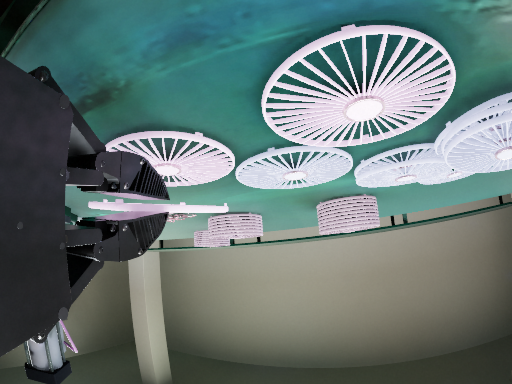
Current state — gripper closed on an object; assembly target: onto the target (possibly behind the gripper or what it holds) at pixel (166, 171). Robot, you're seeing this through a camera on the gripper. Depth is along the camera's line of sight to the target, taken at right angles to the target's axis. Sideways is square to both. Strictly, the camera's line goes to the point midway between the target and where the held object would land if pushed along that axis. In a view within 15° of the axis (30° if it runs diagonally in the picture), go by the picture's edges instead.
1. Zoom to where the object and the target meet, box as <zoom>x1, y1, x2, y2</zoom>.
<zoom>80, 130, 280, 330</zoom>
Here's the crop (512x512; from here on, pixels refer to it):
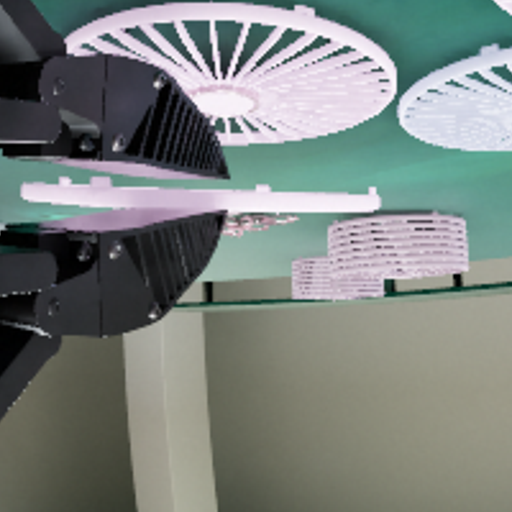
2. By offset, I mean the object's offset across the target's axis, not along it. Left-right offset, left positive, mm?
7.4 mm
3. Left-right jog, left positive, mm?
-7.4 mm
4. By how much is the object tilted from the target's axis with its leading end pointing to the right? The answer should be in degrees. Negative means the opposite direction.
1
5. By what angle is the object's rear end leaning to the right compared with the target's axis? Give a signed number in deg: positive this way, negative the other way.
-1
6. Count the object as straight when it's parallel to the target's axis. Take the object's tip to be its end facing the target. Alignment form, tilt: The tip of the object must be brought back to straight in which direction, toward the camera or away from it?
The tip must be brought back 12° away from the camera.
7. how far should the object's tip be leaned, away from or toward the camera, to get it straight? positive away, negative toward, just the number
+12°
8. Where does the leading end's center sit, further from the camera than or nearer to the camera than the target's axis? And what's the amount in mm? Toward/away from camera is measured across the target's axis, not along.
Unclear from this view: probably between 4.0 mm nearer and 10.0 mm further. A closer look or another angle would help.
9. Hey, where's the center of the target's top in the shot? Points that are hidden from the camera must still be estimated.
(221, 106)
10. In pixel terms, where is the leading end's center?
(200, 182)
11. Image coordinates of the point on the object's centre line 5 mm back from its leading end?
(200, 195)
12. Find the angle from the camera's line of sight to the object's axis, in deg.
90
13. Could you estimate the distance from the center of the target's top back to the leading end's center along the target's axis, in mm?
30.6
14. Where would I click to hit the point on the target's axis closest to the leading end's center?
(219, 180)
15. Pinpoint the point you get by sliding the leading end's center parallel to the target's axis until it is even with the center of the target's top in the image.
(203, 108)
